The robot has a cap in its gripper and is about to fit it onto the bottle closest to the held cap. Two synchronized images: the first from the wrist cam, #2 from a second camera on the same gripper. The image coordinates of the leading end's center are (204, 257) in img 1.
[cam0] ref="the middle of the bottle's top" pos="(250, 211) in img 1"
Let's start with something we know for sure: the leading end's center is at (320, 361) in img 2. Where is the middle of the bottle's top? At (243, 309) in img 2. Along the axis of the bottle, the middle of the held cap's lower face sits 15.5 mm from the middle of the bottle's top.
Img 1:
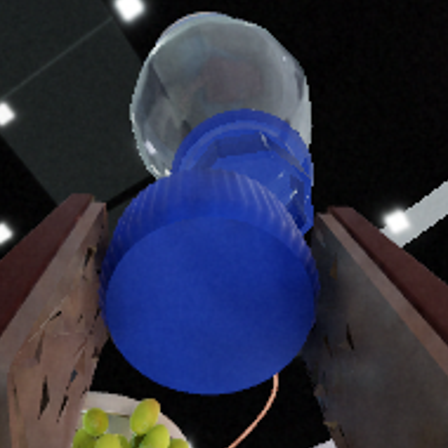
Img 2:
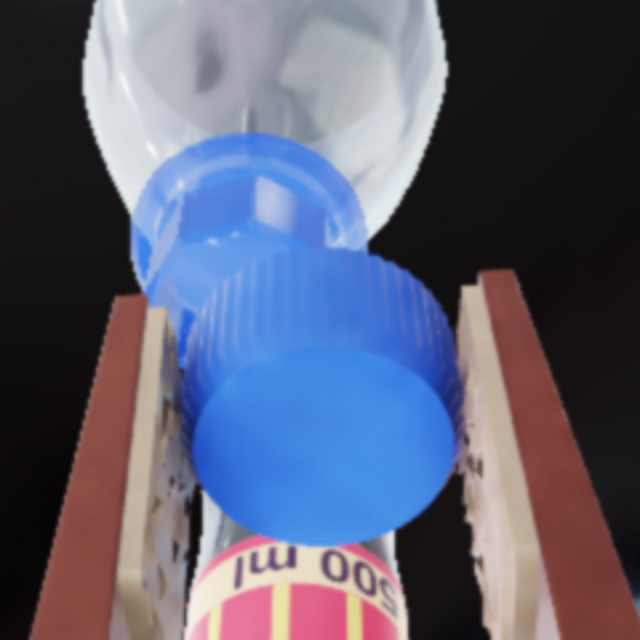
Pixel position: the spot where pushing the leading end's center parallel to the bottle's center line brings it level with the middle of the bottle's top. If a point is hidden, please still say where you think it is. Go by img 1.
(200, 216)
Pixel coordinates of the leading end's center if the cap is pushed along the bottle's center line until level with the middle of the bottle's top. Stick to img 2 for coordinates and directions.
(319, 293)
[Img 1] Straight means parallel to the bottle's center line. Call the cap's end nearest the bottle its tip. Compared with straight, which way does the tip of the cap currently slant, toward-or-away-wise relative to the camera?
Away from the camera
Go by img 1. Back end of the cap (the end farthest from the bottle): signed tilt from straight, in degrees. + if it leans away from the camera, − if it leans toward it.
-4°
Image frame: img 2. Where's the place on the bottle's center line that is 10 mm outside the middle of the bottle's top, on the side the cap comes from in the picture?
(239, 352)
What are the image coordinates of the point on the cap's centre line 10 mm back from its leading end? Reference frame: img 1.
(206, 289)
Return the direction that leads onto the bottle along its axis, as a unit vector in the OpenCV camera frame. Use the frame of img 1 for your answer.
[0.03, -0.42, 0.91]
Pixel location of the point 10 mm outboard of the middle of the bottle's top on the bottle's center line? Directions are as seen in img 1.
(258, 235)
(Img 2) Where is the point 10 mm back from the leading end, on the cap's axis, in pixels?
(322, 416)
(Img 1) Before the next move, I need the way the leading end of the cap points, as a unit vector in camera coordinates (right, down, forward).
[0.05, -0.36, 0.93]
